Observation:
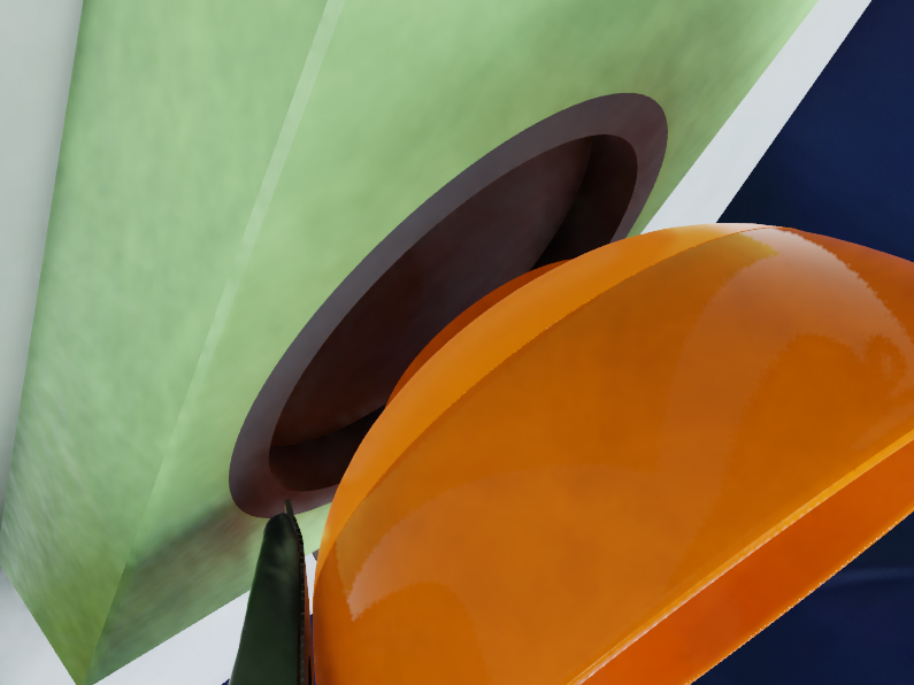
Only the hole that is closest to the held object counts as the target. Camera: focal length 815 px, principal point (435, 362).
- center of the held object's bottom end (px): (508, 372)
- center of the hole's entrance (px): (465, 330)
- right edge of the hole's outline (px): (637, 165)
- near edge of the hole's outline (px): (396, 260)
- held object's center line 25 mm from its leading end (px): (594, 480)
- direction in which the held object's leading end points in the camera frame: [-0.52, -0.70, 0.49]
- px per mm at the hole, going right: 5.7
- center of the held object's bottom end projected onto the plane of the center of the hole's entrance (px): (471, 334)
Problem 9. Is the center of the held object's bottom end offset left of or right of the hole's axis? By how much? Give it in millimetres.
0 mm
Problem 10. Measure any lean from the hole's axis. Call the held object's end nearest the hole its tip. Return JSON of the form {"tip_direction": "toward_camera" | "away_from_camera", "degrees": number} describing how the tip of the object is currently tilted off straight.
{"tip_direction": "away_from_camera", "degrees": 12}
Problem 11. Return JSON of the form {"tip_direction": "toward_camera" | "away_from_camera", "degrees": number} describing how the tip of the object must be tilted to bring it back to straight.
{"tip_direction": "toward_camera", "degrees": 12}
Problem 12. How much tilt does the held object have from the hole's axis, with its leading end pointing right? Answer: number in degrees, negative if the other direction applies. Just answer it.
+5
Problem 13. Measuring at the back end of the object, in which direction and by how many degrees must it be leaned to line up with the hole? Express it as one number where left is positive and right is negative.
-5°
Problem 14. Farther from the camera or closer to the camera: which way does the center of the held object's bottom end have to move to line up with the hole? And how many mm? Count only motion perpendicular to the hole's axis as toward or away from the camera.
4 mm closer
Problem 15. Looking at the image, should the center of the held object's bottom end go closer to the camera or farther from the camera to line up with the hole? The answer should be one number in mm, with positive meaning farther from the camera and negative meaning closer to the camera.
-4
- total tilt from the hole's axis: 13°
